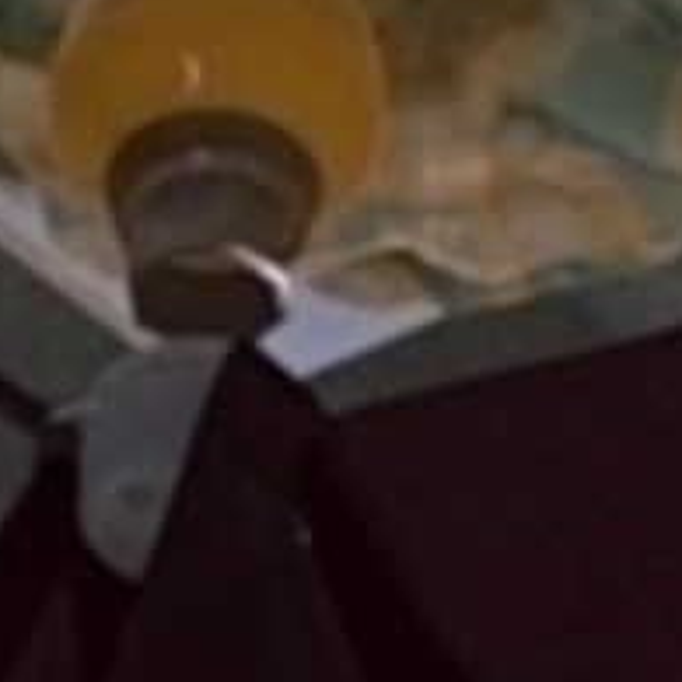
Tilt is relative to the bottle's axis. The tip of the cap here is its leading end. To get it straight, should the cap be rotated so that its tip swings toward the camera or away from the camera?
Toward the camera
